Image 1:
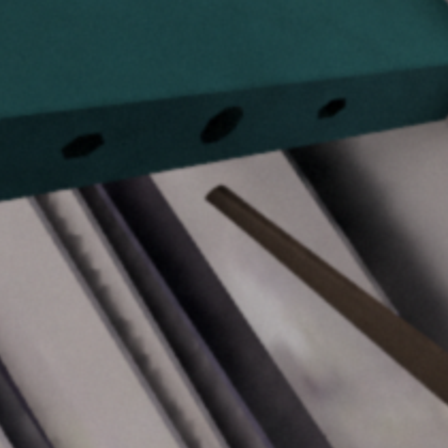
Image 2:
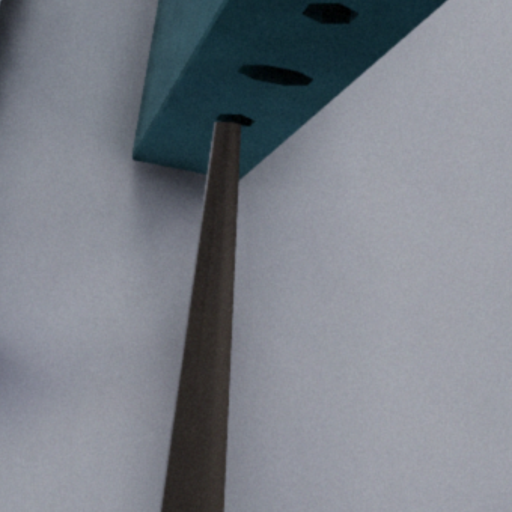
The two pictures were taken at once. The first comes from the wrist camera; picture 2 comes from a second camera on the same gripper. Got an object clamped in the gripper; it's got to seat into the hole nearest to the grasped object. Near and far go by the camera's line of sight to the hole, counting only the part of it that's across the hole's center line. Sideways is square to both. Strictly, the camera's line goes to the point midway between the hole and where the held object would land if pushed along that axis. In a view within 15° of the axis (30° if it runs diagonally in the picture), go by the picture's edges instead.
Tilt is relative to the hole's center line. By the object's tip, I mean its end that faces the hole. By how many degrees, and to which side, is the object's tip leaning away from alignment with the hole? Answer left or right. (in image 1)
12 degrees, left
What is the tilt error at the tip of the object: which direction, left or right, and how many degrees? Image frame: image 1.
Left, 12°
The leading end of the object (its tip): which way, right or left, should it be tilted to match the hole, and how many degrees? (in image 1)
Right, 12°
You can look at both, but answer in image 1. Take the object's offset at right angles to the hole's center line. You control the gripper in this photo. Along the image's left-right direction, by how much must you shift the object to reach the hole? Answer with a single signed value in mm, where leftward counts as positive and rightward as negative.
-5.2 mm
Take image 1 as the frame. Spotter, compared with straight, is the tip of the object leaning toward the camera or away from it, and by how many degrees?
Toward the camera, 4°
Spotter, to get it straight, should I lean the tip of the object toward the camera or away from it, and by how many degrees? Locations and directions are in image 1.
Away from the camera, 4°
